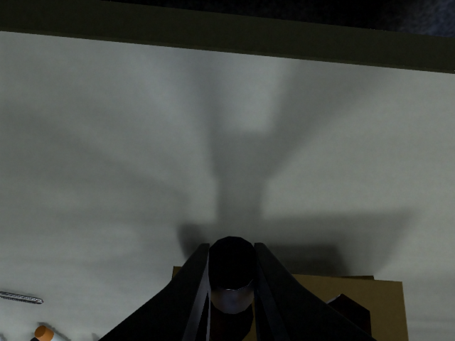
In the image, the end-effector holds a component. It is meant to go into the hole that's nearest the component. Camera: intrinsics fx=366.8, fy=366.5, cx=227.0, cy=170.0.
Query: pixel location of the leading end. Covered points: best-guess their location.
(231, 289)

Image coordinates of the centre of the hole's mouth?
(224, 314)

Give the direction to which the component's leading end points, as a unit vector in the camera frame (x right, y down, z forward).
[0.01, 0.47, 0.88]

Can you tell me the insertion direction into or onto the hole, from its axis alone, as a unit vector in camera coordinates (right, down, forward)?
[0.12, 0.43, 0.89]

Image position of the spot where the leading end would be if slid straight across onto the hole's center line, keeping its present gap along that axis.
(223, 314)

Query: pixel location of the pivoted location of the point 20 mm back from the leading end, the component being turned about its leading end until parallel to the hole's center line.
(225, 281)

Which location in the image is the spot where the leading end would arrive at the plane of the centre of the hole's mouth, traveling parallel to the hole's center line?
(232, 290)

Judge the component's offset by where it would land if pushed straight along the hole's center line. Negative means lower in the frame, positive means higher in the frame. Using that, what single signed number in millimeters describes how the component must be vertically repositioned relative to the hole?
-9 mm

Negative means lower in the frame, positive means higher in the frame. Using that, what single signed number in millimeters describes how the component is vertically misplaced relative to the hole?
+9 mm

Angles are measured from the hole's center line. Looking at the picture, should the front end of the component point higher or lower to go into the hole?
higher

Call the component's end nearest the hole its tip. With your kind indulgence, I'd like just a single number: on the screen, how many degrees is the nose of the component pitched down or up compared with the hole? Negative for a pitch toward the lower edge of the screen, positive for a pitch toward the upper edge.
-2°
